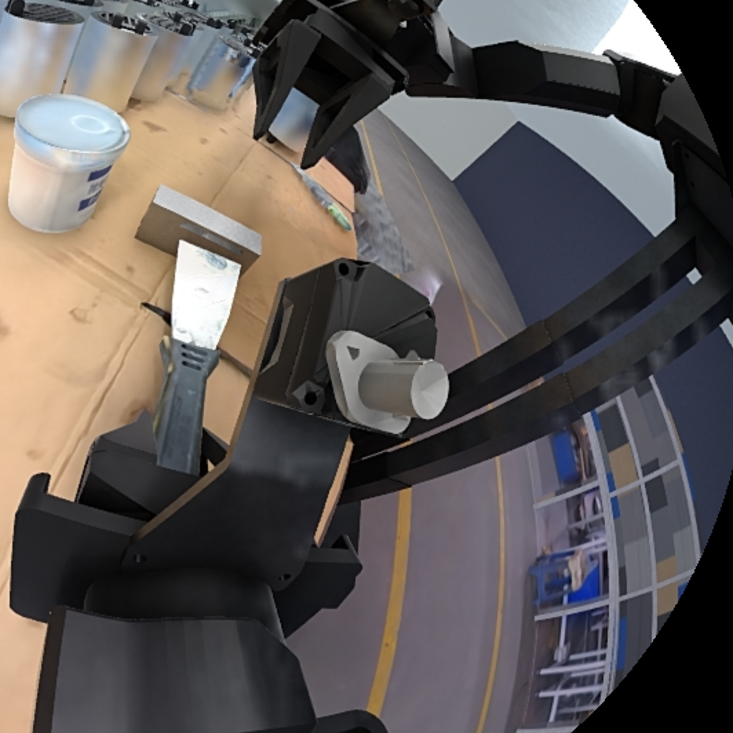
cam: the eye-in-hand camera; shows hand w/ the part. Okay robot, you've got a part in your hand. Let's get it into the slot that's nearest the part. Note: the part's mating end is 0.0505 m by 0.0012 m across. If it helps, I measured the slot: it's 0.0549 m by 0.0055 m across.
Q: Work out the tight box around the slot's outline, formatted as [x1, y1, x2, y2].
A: [180, 220, 244, 255]
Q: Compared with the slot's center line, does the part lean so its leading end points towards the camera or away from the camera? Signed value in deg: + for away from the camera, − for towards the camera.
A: 5
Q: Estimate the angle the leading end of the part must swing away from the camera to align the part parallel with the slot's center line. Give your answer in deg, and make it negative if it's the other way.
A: -5
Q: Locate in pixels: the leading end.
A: [210, 252]
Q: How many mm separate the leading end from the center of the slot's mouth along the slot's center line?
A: 17.8 mm
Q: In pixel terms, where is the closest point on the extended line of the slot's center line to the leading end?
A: [210, 252]
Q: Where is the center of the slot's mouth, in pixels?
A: [212, 238]
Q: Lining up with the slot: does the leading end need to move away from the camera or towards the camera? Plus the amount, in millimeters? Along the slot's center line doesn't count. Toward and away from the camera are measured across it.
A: Away, 0.6 mm
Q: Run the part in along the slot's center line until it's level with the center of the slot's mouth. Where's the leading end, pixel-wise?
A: [213, 237]
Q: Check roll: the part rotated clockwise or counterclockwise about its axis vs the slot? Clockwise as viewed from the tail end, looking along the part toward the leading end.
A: Counterclockwise
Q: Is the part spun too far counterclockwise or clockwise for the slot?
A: Counterclockwise
